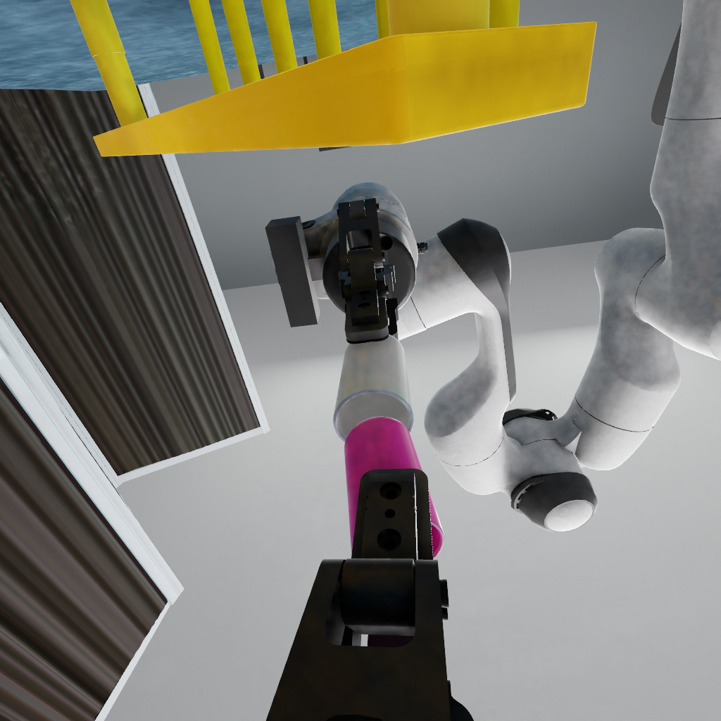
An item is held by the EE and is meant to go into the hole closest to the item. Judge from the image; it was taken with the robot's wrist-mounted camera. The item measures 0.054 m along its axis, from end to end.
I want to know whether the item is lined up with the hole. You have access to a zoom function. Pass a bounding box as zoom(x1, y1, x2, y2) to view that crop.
zoom(310, 350, 460, 500)
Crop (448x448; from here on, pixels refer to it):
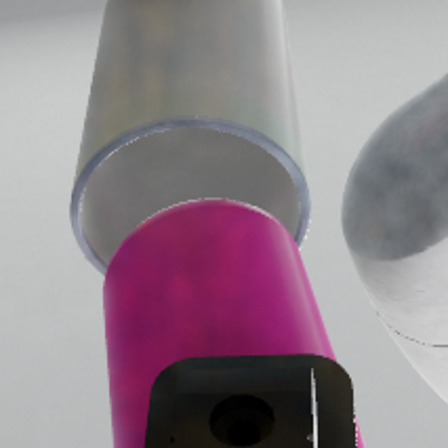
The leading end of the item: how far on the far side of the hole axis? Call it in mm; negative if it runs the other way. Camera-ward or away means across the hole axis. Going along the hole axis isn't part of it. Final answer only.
6.6
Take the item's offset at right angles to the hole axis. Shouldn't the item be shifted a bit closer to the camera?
Yes
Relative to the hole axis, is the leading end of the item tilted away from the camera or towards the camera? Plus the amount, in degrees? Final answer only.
Away, 1.4°
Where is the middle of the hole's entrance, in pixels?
(190, 217)
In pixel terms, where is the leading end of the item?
(198, 264)
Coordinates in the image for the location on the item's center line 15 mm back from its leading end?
(218, 337)
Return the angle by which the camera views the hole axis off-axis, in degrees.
41.2°
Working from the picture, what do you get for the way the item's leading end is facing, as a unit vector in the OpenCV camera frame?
[-0.15, -0.51, 0.85]
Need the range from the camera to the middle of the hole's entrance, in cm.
18.3 cm
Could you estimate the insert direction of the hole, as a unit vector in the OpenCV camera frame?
[0.01, -0.54, 0.84]
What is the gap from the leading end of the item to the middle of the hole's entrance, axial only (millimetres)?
3.2 mm
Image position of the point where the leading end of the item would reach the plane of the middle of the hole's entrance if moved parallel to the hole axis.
(198, 250)
